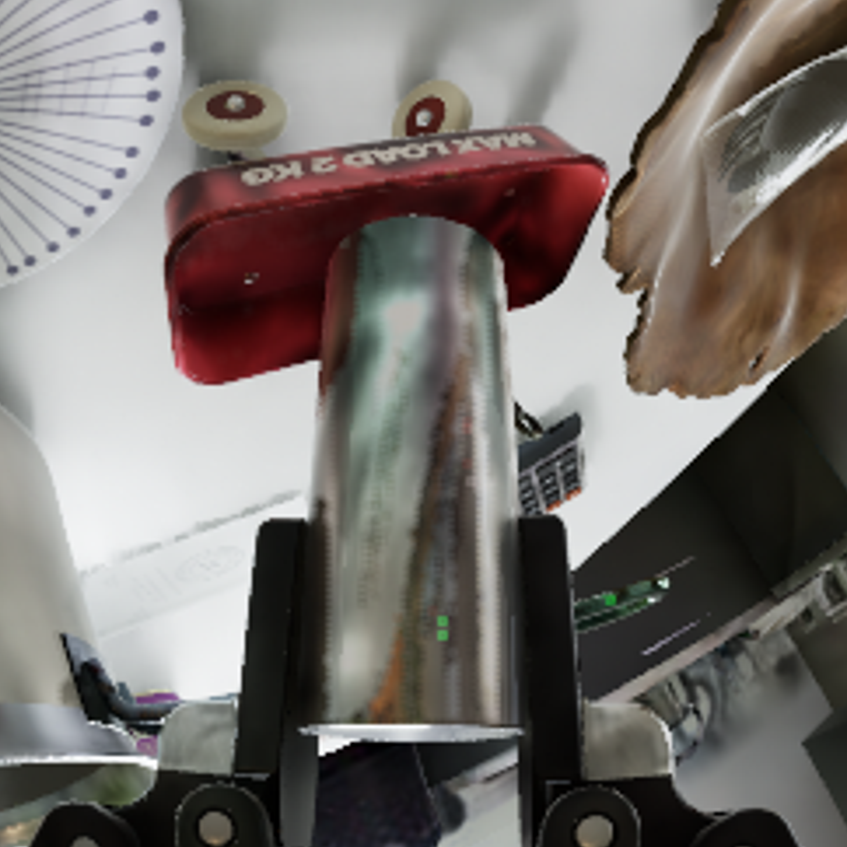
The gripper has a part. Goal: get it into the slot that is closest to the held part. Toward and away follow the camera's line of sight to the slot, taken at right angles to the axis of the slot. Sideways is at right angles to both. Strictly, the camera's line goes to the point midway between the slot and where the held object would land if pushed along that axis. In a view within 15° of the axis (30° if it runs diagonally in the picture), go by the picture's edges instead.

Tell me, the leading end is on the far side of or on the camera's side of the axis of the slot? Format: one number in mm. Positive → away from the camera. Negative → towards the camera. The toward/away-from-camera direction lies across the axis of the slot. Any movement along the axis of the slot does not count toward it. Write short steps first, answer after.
Leading end at [415, 274], slot at [404, 269]
Gap along the axis ≈ 11.3 mm
Pushed straight in, it lands at [390, 234]
Its miss has a component of 37.5 px towards the camera
Scale that way ≈ 3.07 px/mm
Offset = 37.5 / 3.07 = 12.2 mm
=> -12.2
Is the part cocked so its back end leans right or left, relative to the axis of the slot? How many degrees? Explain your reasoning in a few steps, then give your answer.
Leading end at [415, 274]
50 mm back along its center line: [413, 533]
If it were straight, that would be at [554, 500]
The difference has a component of 136.2 px left
At about 6.55 px/mm, that's 136.2 / 6.55 = 20.8 mm
Its back end leans asin(20.8 / 50) = 25° that way, so its leading end points right
=> left, 25°
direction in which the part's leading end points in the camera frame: [0.01, -0.87, 0.48]
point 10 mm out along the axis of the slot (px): [425, 303]
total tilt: 26°
